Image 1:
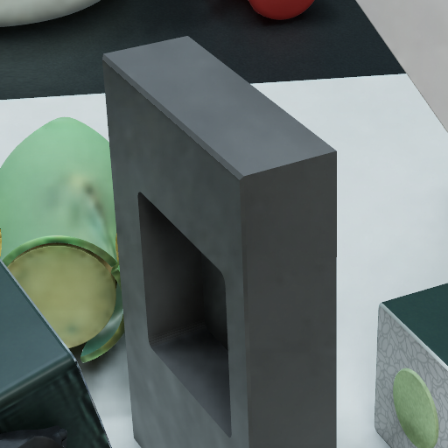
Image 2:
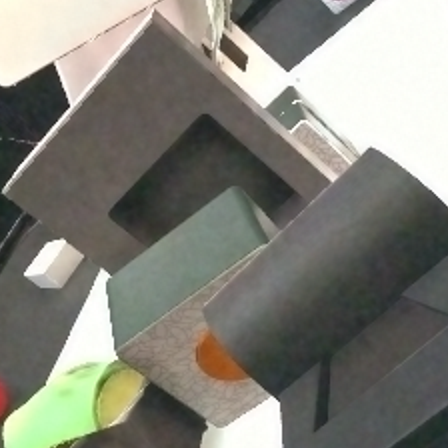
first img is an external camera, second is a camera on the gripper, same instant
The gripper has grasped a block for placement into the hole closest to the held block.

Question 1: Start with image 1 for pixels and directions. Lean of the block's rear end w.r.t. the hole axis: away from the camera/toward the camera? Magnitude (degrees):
Away, 8.3°
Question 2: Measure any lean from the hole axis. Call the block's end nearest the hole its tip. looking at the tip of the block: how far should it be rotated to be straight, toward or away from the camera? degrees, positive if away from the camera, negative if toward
+8.3°
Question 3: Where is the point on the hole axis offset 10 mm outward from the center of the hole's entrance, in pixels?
x=136, y=327
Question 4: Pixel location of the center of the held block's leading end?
x=61, y=357
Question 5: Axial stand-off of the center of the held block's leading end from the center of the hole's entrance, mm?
24.5 mm
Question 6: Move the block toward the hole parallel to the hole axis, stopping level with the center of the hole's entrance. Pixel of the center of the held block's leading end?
x=177, y=320
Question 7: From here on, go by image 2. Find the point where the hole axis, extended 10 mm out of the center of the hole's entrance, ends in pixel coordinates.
x=209, y=227
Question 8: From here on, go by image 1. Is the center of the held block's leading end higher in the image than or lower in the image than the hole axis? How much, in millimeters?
Lower, 1.0 mm
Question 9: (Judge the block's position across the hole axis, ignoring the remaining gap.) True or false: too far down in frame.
True
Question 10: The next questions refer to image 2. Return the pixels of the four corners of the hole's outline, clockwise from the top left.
x=204, y=110, x=312, y=205, x=211, y=298, x=105, y=214
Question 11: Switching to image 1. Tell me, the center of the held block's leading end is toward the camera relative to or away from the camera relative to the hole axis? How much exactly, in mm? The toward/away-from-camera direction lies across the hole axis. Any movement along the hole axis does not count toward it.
Away, 4.8 mm
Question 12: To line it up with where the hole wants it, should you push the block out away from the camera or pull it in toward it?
Pull in
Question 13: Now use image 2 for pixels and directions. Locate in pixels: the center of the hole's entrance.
x=208, y=210
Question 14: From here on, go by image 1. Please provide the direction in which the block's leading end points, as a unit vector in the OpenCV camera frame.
[0.79, -0.48, 0.38]
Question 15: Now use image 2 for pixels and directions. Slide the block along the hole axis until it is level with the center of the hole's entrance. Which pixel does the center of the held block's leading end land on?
x=209, y=226
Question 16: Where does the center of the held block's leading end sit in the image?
x=214, y=275
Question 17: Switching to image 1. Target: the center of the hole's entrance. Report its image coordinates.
x=183, y=312
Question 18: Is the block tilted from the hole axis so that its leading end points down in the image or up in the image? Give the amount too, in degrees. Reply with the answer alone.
Up, 12.8°
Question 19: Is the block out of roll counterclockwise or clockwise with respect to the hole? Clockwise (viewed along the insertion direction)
Clockwise
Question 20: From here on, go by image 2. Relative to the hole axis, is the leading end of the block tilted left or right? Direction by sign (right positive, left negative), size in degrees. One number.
-10.8
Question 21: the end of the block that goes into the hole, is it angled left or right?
left
